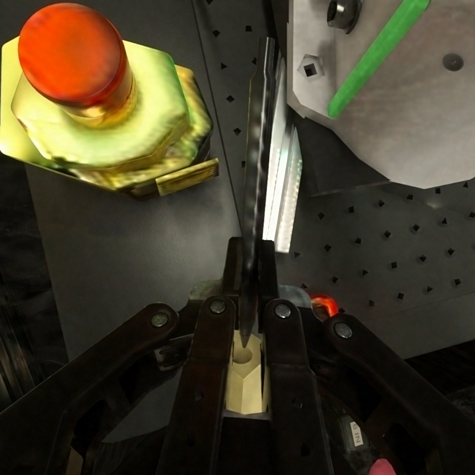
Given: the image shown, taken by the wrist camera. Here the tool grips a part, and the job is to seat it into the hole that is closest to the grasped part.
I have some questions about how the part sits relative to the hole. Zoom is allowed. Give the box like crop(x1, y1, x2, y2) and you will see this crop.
crop(190, 290, 310, 410)
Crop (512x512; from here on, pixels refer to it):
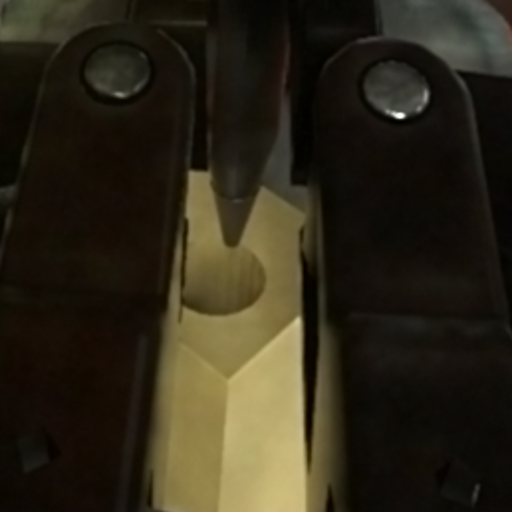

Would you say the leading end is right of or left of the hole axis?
Right

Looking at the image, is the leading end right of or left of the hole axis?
Right

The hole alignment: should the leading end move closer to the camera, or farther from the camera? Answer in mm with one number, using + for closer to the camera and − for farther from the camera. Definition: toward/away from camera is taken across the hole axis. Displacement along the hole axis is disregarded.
-3.1

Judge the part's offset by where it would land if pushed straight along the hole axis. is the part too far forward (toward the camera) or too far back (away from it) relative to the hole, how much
too far forward, 3.1 mm
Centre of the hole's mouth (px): [215, 275]
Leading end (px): [231, 241]
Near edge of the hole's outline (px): [211, 315]
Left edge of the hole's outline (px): [164, 270]
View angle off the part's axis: 46°

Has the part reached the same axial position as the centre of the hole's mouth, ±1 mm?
No
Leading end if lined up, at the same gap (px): [218, 223]
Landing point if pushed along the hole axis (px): [227, 294]
